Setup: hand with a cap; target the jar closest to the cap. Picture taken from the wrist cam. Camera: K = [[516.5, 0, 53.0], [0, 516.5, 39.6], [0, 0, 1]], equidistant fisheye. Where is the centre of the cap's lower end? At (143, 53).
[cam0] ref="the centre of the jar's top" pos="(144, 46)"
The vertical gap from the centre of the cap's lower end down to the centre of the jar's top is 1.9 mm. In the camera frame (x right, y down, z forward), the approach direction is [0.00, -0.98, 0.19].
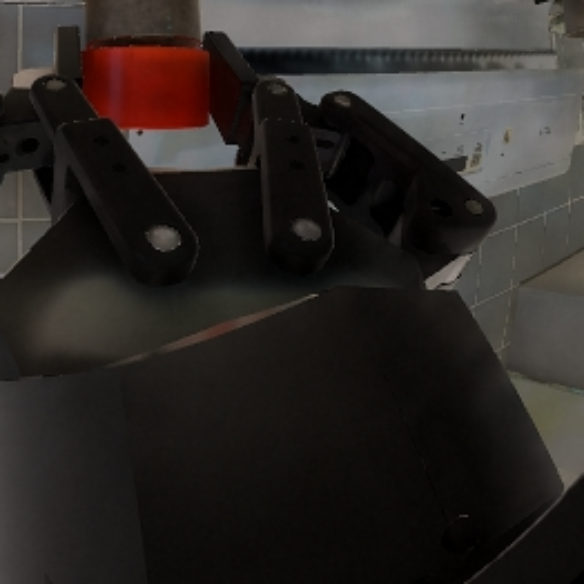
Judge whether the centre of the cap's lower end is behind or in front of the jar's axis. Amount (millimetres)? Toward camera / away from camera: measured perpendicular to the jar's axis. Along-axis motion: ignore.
Unclear from this view: somewhere between 5.0 mm in front and 13.0 mm behind. I'd look again from closer, or from another side.

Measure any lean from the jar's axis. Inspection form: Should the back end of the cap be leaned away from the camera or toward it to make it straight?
The back end should be leaned 4° toward the camera.

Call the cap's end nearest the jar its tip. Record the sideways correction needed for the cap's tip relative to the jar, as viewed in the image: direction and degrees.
Left, 2°

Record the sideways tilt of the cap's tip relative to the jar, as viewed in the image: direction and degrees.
Right, 2°
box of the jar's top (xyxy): [85, 34, 202, 55]
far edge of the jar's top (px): (144, 55)
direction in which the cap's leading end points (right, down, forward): [0.02, -0.99, 0.12]
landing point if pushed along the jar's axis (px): (143, 47)
